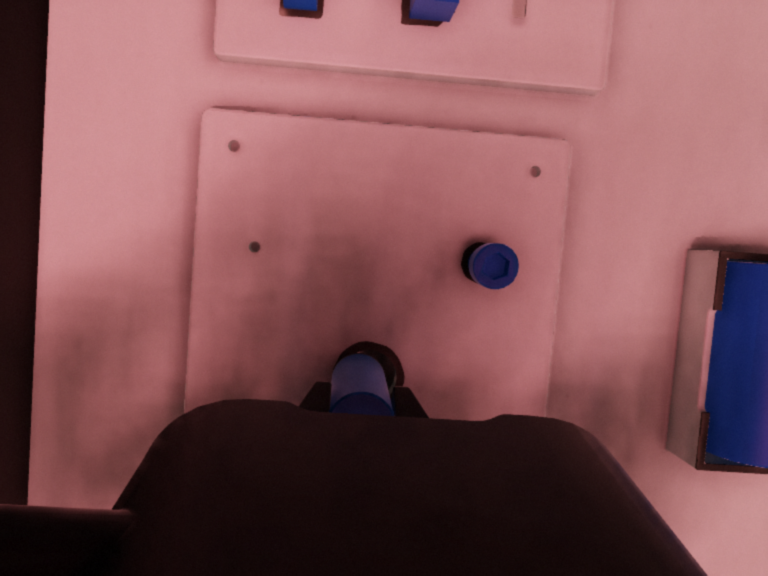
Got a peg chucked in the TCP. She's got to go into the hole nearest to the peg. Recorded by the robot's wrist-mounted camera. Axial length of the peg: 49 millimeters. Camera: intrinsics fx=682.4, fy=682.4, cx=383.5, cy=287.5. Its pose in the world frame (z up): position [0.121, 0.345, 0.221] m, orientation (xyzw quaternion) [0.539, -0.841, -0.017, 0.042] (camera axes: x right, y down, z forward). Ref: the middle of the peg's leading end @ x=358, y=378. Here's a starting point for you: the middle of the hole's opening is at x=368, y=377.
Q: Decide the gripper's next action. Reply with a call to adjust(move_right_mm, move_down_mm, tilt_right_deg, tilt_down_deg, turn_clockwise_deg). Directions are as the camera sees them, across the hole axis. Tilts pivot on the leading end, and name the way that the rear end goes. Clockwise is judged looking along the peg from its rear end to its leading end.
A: adjust(3.1, 0.0, 0, -1, 0)
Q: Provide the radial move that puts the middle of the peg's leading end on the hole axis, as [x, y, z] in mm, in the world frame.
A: [-1.3, -2.8, 0.0]
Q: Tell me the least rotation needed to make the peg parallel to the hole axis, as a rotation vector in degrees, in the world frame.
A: [1, 1, 0]
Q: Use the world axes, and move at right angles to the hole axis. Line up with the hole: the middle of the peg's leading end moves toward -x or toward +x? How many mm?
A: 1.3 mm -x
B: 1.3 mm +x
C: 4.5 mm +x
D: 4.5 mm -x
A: A
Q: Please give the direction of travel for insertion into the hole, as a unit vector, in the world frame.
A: [0.00, 0.00, -1.00]
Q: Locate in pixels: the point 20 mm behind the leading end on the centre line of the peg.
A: x=359, y=394
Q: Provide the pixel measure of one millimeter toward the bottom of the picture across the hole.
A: 3.2
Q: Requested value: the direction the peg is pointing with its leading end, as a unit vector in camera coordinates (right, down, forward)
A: [-0.05, -0.09, 1.00]
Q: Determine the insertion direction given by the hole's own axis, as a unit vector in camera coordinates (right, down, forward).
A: [-0.05, -0.07, 1.00]
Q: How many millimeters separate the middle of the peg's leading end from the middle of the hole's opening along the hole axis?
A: Unclear from nearly end-on: about 0 to 18 mm. A side view would help.
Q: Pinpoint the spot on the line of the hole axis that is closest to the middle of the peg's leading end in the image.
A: x=368, y=378
